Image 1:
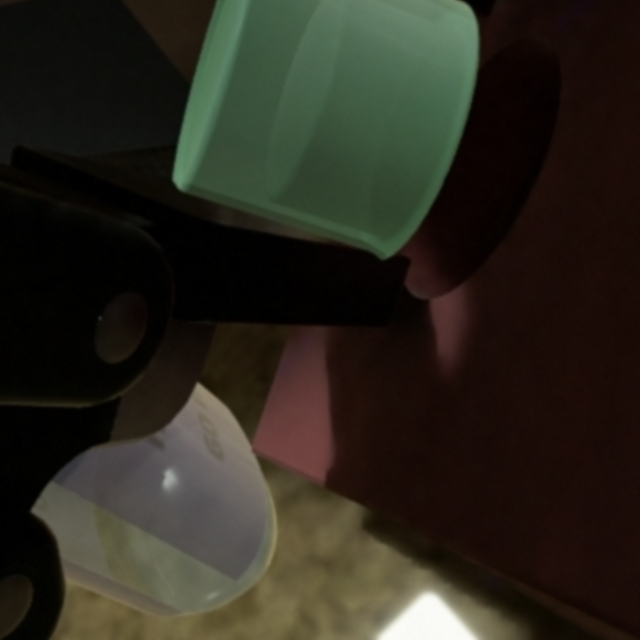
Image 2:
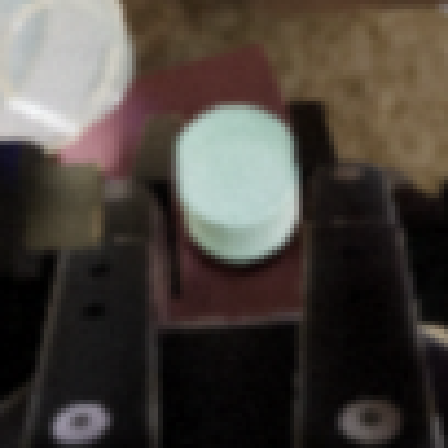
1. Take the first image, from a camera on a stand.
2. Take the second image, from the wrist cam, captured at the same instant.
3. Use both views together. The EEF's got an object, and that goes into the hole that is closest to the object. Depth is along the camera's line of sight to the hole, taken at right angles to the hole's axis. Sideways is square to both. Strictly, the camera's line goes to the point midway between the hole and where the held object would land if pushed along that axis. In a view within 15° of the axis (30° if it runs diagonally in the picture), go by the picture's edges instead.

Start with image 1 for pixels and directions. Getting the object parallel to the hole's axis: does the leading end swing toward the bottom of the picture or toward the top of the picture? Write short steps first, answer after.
Leading end at (416, 137)
20 mm back along its center line: (214, 66)
If it were straight, that would be at (223, 46)
The difference has a component of 21.8 px toward the bottom of the picture
At about 11.92 px/mm, that's 21.8 / 11.92 = 1.8 mm
Its rear end leans asin(1.8 / 20) = 5° that way, so its leading end points toward the top of the picture
Final answer: Down
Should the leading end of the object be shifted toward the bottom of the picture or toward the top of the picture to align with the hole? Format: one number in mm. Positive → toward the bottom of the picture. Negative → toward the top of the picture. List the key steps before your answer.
Leading end at (416, 137), hole at (471, 170)
Gap along the axis ≈ 6.6 mm
Pushed straight in, it lands at (475, 164)
Its miss has a component of 7.0 px toward the top of the picture
Scale that way ≈ 10.83 px/mm
Offset = 7.0 / 10.83 = 0.6 mm
Final answer: 0.6
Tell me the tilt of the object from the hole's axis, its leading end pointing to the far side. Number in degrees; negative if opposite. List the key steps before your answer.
If it were straight, the object would be seen about 70° from end-on
It's seen about 72° from end-on
Its rear end leans 72 - 70 = 2° to the far side, so its leading end points to the near side
Final answer: -2
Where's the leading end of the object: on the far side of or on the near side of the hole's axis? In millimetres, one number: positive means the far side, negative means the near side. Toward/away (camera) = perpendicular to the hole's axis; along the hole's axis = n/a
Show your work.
Image 1: leading end at (416, 137), hole at (471, 170)
Image 2: leading end at (240, 203), hole at (236, 212)
Let g be the gap along the axis, d the offset away from image 1's camera, and s the offset downward in image 1
s ≈ -0.6 mm
In image 1 it looks 6.0 mm out along the axis: 0.91 g + 0.41 d = 6.0
In image 2 it looks 1.9 mm out along the axis: 0.31 g + 0.95 d - 0.09 s = 1.9
Solving: g = 6.7 mm, d = -0.2 mm
Final answer: -0.2
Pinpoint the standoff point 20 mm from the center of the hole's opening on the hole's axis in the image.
(287, 84)
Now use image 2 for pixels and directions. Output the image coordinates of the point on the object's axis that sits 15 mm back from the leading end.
(236, 174)
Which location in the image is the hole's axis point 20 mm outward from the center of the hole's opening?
(239, 179)
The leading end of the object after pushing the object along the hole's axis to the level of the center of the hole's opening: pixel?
(239, 213)
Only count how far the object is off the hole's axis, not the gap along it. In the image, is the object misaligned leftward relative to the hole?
No
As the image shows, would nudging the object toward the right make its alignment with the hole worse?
Yes
